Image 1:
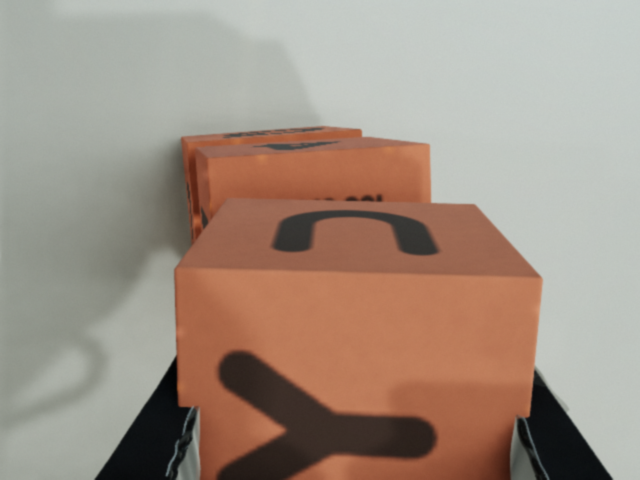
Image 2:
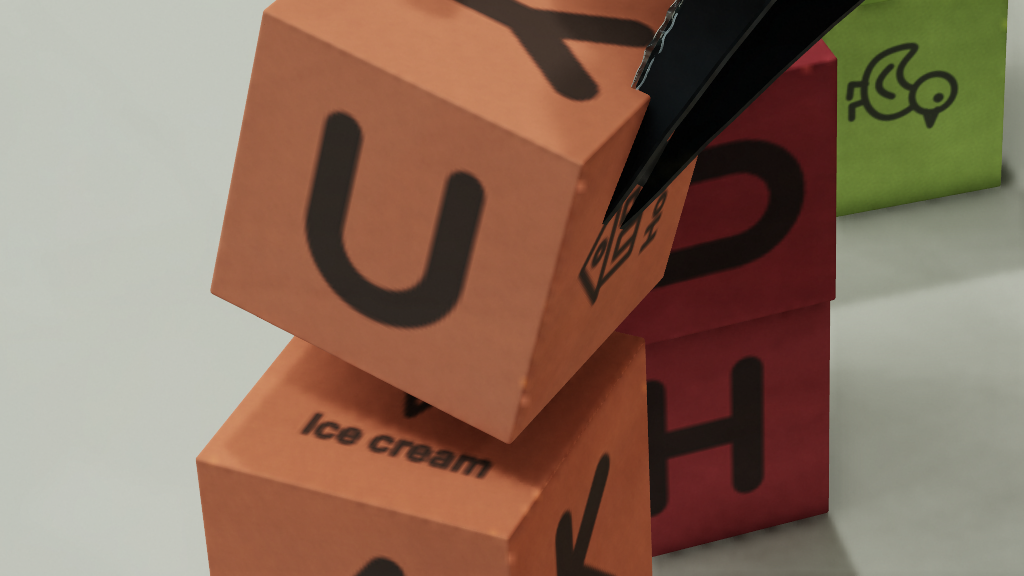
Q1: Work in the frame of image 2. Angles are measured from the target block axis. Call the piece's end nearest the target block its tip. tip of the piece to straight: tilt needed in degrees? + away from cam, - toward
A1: -3°

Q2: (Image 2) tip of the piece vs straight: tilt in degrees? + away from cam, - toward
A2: +3°

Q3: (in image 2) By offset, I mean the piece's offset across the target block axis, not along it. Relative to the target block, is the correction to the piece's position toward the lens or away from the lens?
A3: Toward the lens

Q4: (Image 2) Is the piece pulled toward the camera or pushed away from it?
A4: pushed

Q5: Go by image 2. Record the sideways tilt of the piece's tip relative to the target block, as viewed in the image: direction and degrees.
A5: Left, 14°

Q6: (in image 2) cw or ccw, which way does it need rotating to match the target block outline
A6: ccw

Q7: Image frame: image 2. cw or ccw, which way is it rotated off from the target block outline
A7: cw

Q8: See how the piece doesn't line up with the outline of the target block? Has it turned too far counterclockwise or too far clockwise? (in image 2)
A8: clockwise

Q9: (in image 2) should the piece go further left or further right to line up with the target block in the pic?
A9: further left

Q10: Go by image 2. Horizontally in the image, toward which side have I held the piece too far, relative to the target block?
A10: The right.

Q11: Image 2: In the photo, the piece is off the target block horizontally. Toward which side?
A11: The right side
